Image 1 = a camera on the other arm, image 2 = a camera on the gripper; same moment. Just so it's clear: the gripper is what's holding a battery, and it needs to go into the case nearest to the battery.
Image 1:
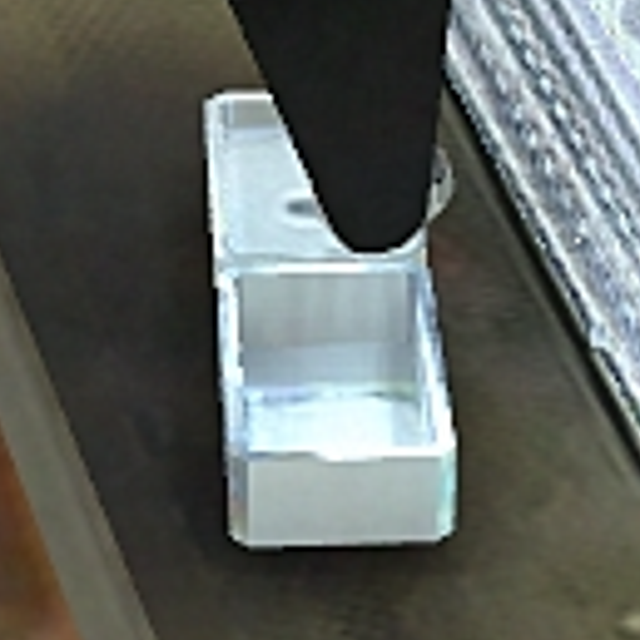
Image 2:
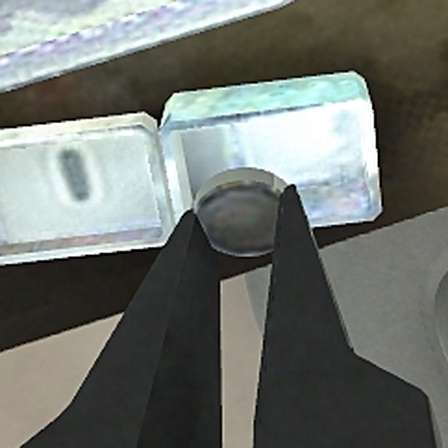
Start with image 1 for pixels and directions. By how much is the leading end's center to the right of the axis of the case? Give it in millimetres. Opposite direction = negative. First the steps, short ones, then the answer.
Leading end at [385, 204], case at [333, 357]
Gap along the axis ≈ 13.1 mm
Pushed straight in, it lands at [384, 337]
Its miss has a component of 50.8 px right
Scale that way ≈ 12.1 px/mm
Offset = 50.8 / 12.1 = 4.2 mm
Answer: +4.2
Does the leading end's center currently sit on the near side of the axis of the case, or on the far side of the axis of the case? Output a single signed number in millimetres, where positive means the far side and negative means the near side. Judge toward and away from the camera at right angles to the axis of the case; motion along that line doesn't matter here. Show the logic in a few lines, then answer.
Image 1: leading end at [385, 204], case at [333, 357]
Image 2: leading end at [246, 201], case at [272, 172]
Let g be the gap along the axis, d the offset away from image 1's camera, and s the offset to the right in image 1
s ≈ 4.2 mm
In image 1 it looks 12.4 mm out along the axis: 0.81 g + 0.58 d = 12.4
In image 2 it looks -3.1 mm across the axis (right is positive): -1.0 d - 0.03 s = -3.1
Solving: g = 13.2 mm, d = 3.0 mm
Answer: +3.0
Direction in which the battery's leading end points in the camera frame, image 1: [0.20, 0.88, 0.43]
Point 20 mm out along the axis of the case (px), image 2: [275, 269]
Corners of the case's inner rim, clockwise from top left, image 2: [168, 130], [362, 107], [372, 212], [188, 233]
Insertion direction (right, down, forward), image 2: [-0.02, -0.34, 0.94]
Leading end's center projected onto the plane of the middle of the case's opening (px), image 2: [248, 144]
